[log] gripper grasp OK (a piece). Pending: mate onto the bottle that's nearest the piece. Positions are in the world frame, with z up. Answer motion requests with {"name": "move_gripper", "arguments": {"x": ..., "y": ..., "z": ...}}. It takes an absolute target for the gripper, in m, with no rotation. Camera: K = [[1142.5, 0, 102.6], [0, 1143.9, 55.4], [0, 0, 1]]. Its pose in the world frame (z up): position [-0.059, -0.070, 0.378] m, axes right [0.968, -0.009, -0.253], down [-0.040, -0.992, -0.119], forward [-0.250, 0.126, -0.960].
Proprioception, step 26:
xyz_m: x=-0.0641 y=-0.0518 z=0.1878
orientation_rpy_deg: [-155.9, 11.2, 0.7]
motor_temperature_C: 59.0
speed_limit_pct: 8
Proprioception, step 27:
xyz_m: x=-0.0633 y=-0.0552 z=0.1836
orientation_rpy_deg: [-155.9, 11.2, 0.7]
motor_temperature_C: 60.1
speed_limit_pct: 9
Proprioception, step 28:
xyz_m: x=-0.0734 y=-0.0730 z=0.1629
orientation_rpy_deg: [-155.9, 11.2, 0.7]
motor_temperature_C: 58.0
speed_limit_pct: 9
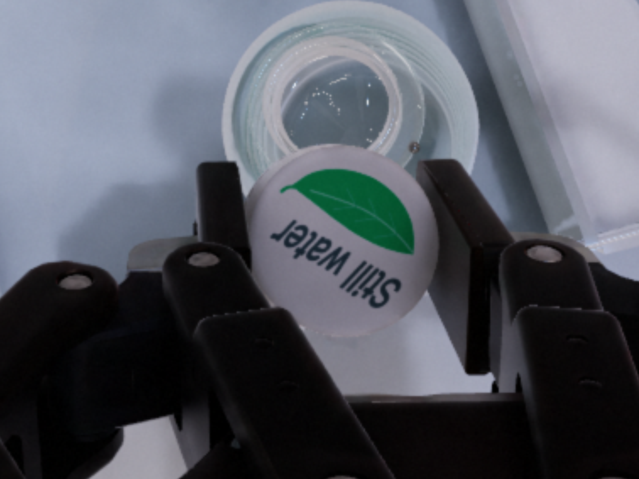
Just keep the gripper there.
{"name": "move_gripper", "arguments": {"x": -0.0734, "y": -0.0730, "z": 0.1629}}
